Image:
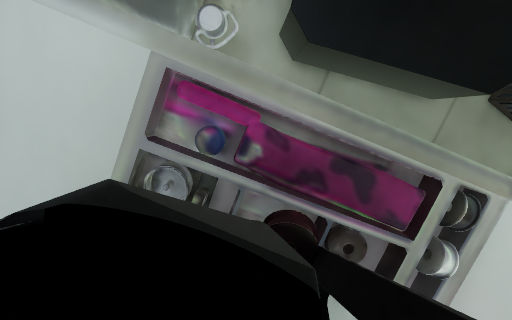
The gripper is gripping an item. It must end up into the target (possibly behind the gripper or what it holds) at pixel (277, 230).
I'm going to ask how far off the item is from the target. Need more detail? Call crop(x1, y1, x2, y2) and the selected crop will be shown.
crop(160, 90, 380, 310)
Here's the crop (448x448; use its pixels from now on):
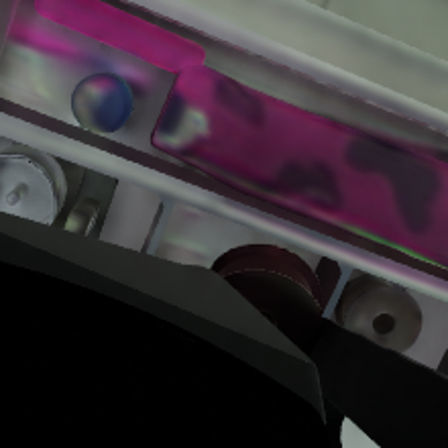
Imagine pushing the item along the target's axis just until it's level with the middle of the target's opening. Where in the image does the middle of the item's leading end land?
(240, 233)
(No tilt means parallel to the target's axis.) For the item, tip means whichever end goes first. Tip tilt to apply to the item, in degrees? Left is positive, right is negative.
+15°
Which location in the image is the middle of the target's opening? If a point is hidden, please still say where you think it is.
(239, 287)
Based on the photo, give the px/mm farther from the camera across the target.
3.9
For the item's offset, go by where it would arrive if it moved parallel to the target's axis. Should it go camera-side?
No.
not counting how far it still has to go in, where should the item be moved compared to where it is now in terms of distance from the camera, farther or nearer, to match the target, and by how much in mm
farther, 12.9 mm
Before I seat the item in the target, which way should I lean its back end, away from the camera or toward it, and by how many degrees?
Toward the camera, by 7 degrees.
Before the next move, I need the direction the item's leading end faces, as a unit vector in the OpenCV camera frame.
[0.17, -0.35, 0.92]
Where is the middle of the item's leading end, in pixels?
(261, 293)
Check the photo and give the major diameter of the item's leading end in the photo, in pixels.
117 px
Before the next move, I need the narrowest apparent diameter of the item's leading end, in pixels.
95 px
